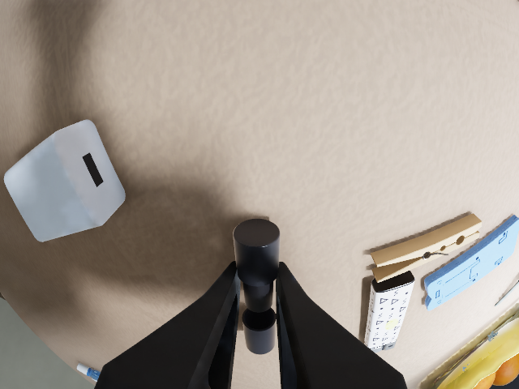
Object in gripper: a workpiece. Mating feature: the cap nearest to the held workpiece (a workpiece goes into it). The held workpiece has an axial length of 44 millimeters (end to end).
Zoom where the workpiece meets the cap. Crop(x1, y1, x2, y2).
crop(190, 190, 350, 350)
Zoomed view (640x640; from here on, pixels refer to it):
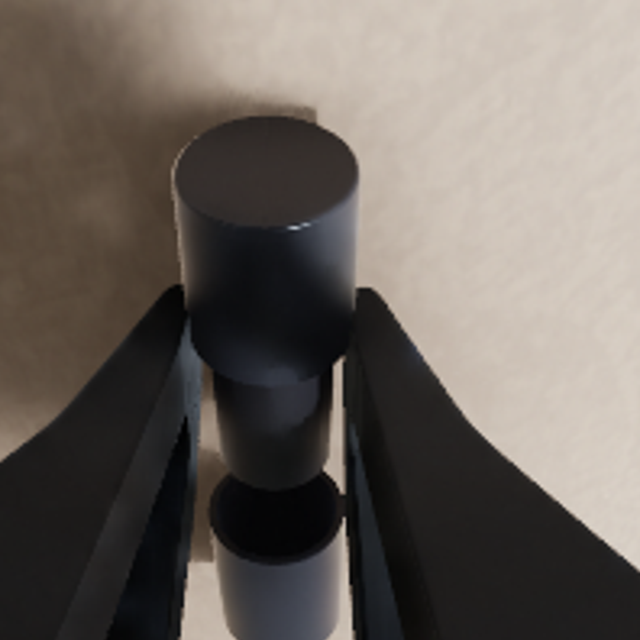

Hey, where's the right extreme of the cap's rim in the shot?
[336, 504]

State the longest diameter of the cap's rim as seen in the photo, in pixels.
121

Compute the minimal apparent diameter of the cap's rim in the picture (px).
95

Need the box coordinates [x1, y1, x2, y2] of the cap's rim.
[216, 461, 336, 557]

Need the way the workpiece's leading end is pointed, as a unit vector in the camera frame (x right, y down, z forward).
[0.02, 0.87, 0.48]

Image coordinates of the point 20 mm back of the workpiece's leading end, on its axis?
[271, 337]

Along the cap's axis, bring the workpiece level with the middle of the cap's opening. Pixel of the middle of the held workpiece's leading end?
[277, 498]

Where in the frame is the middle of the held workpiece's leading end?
[275, 445]

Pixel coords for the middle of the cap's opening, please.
[276, 508]

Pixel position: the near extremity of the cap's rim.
[278, 557]

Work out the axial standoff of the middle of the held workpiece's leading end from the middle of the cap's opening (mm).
11.9

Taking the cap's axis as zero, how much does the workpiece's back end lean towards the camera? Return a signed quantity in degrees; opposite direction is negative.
1
